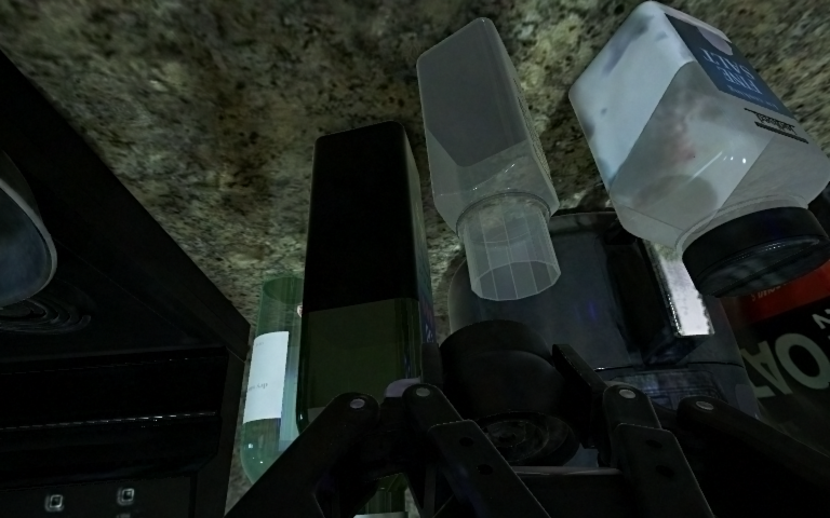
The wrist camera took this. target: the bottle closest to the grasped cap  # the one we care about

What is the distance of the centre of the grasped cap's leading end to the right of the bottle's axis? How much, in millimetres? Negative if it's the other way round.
-17.2
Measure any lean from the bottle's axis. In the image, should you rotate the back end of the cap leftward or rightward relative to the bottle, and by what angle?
Leftward, 3°
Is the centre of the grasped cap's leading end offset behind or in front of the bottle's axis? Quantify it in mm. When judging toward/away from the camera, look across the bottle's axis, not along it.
7.9 mm in front
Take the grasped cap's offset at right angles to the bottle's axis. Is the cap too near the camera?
Yes
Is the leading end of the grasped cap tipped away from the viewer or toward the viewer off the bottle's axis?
Away
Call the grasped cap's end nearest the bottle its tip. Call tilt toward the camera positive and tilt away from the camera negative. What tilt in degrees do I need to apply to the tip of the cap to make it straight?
+23°
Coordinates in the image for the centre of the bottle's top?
[515, 282]
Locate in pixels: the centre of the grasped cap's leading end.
[490, 359]
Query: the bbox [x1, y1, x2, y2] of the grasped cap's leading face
[434, 319, 548, 394]
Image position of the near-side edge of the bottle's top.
[513, 261]
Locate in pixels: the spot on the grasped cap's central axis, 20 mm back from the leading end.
[499, 401]
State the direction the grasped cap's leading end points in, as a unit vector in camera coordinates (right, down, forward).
[-0.01, -0.59, 0.81]
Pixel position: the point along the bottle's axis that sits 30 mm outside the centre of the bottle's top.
[529, 343]
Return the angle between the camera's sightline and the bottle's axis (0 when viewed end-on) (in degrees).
65
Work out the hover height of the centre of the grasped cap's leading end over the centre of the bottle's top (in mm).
36.9
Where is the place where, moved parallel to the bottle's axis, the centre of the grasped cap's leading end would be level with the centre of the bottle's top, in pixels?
[477, 281]
